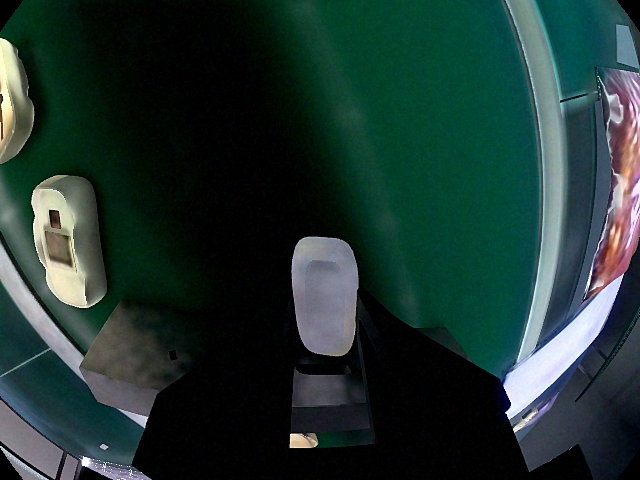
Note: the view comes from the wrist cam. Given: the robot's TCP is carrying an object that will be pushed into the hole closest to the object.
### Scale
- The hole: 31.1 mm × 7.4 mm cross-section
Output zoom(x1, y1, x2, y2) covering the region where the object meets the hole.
zoom(260, 170, 480, 390)
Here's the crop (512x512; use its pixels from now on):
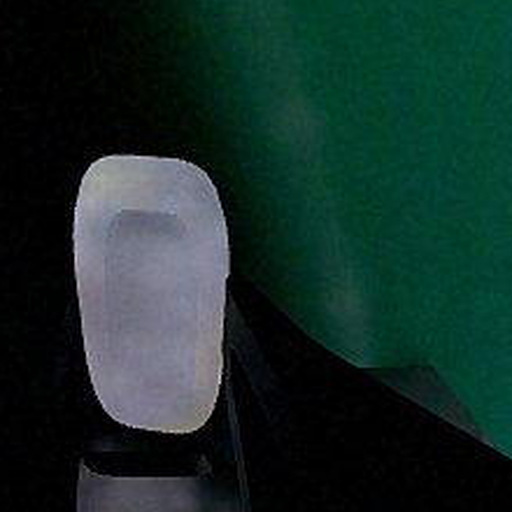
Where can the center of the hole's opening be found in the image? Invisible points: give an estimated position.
[148, 464]
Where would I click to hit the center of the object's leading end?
[153, 425]
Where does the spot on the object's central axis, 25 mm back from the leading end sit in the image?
[152, 353]
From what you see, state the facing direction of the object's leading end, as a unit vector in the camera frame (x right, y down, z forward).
[0.03, 0.87, 0.49]
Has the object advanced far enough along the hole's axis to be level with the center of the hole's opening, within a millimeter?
No
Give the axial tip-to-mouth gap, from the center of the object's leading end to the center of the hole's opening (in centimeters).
0.76
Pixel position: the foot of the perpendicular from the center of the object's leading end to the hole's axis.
[156, 444]
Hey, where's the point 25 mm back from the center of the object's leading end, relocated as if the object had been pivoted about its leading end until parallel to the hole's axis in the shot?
[182, 344]
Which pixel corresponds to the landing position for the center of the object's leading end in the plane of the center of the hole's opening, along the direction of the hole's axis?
[146, 446]
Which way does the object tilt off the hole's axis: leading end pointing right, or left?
Right
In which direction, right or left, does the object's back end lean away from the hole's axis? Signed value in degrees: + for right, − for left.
-11.8
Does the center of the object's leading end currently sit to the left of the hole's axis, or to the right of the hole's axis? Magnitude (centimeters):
0.22 cm left
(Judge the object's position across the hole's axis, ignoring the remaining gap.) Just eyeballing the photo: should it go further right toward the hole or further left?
It should go further right.
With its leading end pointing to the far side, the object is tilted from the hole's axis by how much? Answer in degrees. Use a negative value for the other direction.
11.7
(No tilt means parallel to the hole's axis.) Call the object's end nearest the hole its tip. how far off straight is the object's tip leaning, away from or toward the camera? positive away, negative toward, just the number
+11.7°
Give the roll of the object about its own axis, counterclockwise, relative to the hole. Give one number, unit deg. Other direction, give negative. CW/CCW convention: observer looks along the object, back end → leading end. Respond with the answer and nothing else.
-22.0
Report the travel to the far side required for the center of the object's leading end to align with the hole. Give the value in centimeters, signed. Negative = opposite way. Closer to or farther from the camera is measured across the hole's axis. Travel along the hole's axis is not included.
-0.56
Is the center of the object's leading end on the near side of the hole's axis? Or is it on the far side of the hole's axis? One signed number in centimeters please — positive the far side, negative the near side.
0.56
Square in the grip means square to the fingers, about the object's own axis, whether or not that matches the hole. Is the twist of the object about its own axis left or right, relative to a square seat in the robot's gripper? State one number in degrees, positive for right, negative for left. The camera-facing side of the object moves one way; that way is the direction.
-13.5
